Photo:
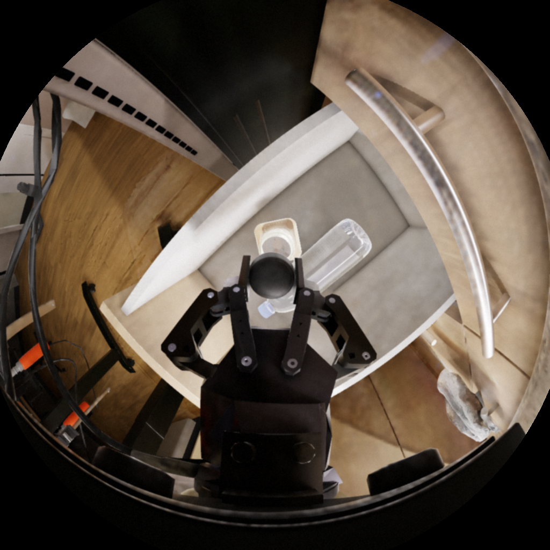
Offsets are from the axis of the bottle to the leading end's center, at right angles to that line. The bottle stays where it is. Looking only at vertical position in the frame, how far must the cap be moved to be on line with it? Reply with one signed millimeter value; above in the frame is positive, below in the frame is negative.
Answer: +14.8 mm
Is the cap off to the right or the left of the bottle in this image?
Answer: The left
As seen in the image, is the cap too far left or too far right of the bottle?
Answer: Too far left
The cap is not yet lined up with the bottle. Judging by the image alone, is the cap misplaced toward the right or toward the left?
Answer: Toward the left
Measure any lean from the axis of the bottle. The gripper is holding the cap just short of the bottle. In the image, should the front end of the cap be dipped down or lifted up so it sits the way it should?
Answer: down
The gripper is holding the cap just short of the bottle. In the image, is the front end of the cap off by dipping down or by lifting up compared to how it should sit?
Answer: up
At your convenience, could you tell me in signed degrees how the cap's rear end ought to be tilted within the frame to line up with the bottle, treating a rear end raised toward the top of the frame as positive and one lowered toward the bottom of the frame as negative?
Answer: +6°
